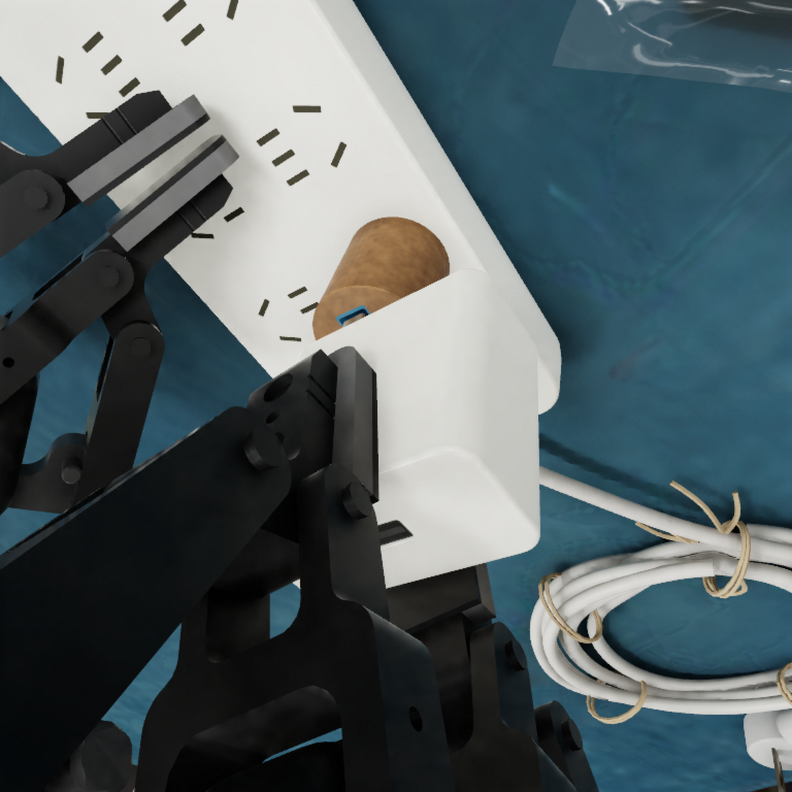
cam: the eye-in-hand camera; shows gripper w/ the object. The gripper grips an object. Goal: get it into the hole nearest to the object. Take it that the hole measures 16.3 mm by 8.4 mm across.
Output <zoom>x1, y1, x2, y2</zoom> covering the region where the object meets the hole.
<zoom>290, 250, 450, 410</zoom>
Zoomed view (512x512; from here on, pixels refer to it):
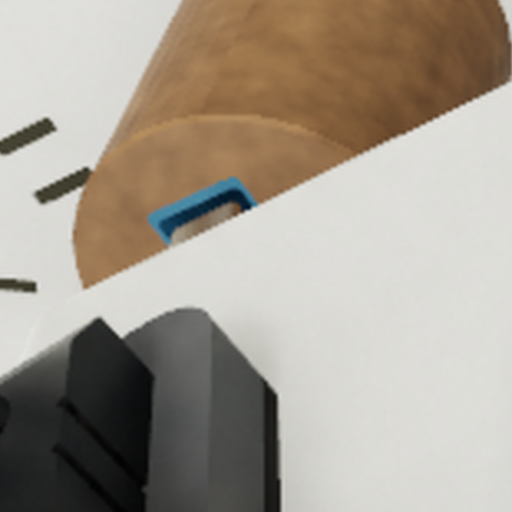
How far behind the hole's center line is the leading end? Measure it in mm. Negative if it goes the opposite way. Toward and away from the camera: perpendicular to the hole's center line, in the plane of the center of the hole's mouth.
-4.1
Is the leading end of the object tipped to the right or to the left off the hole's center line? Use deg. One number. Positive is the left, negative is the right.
4
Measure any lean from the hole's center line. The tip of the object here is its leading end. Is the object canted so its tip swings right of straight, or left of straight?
Left
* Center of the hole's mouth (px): [254, 278]
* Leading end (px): [256, 276]
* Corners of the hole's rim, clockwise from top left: [155, 222], [237, 185], [351, 333], [269, 365]
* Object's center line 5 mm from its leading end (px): [246, 316]
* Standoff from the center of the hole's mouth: 4.6 mm
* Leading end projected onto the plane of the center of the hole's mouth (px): [270, 242]
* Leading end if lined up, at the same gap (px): [240, 312]
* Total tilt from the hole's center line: 5°
